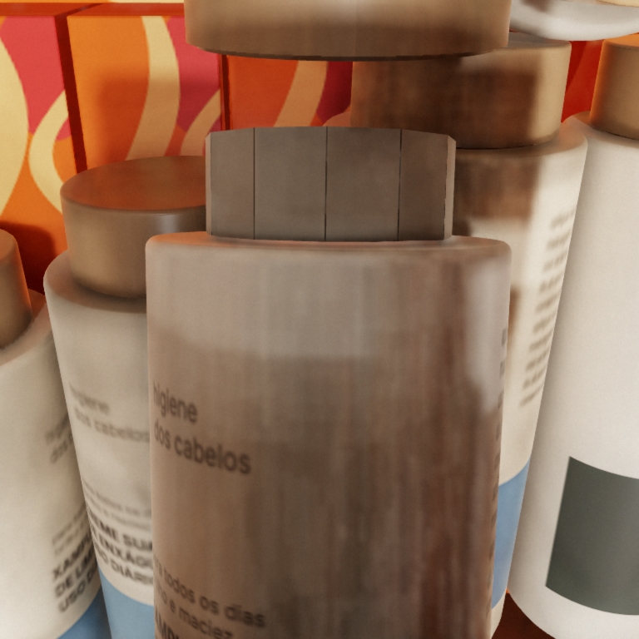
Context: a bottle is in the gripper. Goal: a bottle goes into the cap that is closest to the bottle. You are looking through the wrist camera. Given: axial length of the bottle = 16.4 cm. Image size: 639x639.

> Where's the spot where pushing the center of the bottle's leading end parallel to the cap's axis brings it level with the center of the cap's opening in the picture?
(330,42)

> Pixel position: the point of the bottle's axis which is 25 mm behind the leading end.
(327,294)

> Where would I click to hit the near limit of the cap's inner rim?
(347,60)

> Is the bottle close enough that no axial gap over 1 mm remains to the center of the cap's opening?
no

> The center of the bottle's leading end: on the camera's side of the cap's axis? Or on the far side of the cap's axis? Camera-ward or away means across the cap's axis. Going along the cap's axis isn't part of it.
far side

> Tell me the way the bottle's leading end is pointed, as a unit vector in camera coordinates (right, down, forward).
[0.02, -0.99, -0.16]

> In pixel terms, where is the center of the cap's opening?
(346,44)

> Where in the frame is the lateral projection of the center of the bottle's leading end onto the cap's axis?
(344,144)

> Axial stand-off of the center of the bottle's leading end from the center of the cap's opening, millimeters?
14.4 mm

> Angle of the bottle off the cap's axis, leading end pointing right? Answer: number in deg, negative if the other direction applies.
0

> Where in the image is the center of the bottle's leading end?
(330,138)

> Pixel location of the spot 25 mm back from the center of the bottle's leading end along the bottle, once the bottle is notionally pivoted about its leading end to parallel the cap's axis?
(328,283)

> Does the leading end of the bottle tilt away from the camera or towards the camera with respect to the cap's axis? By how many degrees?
16° away

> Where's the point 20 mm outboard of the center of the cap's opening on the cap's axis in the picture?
(343,180)
